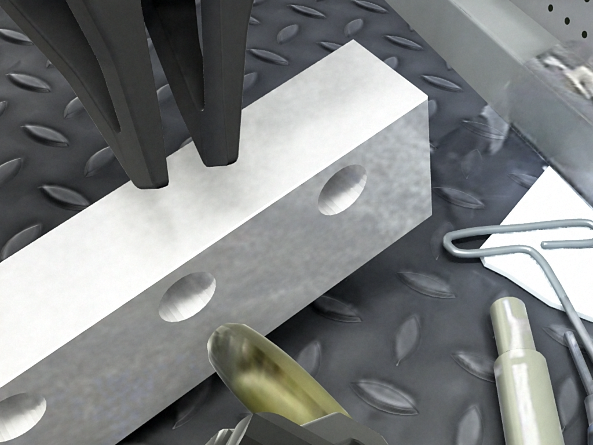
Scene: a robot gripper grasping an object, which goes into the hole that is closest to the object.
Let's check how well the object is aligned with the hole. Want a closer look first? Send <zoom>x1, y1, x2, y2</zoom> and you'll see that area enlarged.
<zoom>60, 155, 350, 445</zoom>
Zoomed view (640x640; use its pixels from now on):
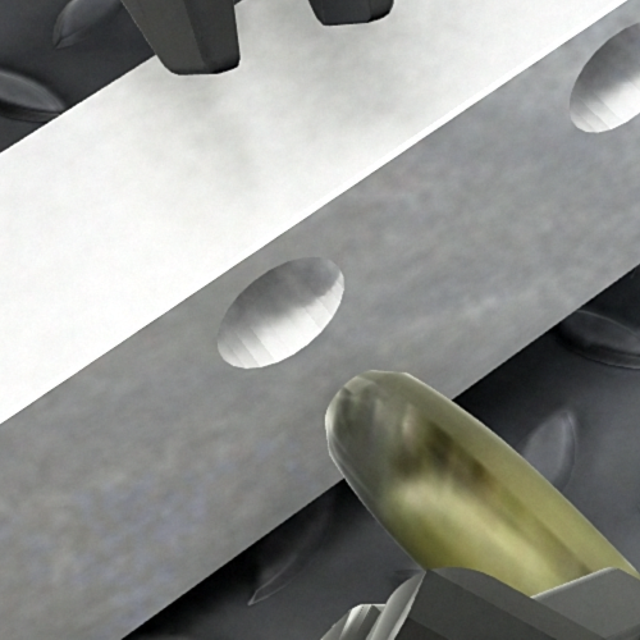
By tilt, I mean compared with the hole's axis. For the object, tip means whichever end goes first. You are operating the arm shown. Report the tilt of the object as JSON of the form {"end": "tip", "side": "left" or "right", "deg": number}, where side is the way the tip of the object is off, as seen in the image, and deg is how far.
{"end": "tip", "side": "left", "deg": 7.6}
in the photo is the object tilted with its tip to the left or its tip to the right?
left
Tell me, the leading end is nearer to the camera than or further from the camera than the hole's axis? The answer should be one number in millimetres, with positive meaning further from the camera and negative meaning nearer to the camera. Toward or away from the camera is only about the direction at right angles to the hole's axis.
4.7
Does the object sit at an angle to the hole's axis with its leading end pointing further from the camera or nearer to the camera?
Nearer
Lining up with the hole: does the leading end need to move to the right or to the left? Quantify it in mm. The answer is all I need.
Left, 0.4 mm
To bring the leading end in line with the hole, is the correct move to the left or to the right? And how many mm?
Left, 0.4 mm
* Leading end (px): (354, 400)
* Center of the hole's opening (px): (281, 313)
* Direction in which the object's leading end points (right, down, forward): [-0.69, -0.53, 0.49]
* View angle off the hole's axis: 55.4°
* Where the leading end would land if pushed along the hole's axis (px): (296, 326)
